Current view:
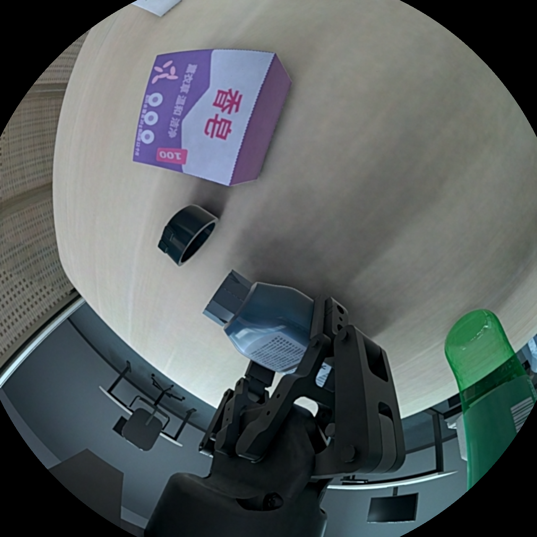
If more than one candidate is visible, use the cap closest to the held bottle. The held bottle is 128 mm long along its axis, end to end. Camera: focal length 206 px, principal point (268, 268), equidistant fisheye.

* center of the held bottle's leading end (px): (216, 290)
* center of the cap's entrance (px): (198, 242)
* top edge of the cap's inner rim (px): (215, 223)
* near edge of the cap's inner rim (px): (194, 237)
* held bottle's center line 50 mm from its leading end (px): (277, 331)
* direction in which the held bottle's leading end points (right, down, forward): [-0.79, -0.59, -0.16]
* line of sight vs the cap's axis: 78°
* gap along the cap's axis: 0.030 m
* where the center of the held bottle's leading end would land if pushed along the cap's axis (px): (182, 261)
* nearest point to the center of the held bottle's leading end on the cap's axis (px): (232, 271)
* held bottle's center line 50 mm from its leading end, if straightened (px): (274, 335)
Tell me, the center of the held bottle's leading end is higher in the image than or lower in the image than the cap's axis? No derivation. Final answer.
lower
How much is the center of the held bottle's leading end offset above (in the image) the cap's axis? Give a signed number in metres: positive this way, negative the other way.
-0.016
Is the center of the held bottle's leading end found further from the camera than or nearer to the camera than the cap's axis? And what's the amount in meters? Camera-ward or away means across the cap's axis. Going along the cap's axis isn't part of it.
Hard to tell from this view: probably between 0.008 m nearer and 0.006 m further. A closer look or another angle would help.
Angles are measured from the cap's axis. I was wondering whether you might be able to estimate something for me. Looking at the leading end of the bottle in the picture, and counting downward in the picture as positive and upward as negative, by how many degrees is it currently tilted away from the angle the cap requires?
+4°
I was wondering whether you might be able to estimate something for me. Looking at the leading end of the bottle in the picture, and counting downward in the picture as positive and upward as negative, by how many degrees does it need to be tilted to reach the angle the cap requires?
-4°
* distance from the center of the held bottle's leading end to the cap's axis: 0.016 m
